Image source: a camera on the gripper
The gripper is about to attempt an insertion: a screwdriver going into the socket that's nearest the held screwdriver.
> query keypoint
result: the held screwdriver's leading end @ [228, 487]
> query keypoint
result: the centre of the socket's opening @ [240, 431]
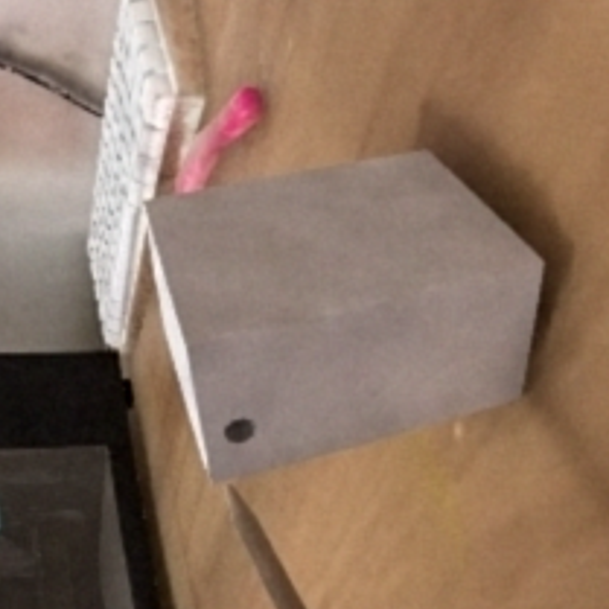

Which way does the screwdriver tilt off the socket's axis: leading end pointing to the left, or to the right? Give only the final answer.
Left
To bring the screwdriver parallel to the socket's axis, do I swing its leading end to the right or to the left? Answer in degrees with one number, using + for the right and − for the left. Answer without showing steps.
6
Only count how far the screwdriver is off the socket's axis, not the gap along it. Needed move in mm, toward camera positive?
10 mm
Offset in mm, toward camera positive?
-10 mm
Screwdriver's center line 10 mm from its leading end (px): [251, 533]
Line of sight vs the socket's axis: 46 deg
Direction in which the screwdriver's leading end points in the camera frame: [-0.47, -0.55, 0.69]
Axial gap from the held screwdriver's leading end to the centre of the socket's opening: 2 mm
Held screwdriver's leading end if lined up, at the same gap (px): [243, 440]
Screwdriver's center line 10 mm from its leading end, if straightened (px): [243, 532]
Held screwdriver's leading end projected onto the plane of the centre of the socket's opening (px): [225, 477]
